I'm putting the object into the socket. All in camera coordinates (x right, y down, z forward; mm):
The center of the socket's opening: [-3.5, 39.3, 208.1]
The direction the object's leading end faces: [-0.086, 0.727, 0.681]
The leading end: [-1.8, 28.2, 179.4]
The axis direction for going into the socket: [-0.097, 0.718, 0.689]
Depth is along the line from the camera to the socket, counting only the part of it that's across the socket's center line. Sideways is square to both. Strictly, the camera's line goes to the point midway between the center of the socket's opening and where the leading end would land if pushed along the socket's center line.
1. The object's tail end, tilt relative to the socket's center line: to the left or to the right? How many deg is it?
left, 1°

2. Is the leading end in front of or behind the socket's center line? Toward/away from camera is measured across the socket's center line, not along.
in front

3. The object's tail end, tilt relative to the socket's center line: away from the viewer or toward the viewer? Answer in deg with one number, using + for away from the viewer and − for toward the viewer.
1
